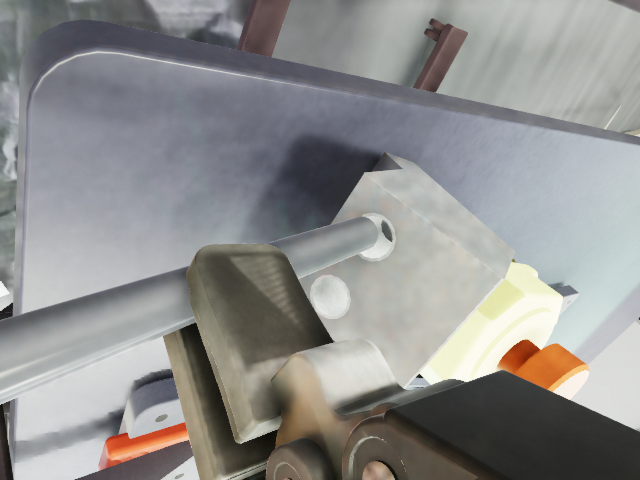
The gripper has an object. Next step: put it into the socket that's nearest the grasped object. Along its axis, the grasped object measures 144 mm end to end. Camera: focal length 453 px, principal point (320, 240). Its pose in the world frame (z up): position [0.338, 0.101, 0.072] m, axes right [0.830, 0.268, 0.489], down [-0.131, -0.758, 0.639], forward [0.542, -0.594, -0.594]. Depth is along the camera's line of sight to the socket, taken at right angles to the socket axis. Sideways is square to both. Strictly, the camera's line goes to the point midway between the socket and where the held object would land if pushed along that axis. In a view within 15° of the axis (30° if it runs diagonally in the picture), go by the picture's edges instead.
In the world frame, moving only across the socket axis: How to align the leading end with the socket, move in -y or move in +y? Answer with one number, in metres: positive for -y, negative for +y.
0.0018
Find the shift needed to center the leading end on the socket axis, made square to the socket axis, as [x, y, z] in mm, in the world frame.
[0.2, -1.8, 1.6]
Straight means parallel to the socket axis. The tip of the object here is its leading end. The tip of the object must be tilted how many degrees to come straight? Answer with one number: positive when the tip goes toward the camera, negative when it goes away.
-8°
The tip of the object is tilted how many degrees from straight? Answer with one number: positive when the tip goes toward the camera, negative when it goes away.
+8°
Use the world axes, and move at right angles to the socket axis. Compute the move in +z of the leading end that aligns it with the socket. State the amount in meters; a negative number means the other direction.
0.0016
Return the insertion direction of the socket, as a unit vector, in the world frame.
[0.87, -0.28, -0.41]
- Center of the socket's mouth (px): (372, 237)
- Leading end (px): (365, 232)
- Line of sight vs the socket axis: 22 degrees
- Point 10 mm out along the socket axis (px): (361, 242)
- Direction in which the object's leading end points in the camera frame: [0.56, -0.19, 0.80]
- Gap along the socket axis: 0.0050 m
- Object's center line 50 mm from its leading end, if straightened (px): (287, 264)
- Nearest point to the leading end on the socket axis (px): (367, 239)
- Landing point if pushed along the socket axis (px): (371, 230)
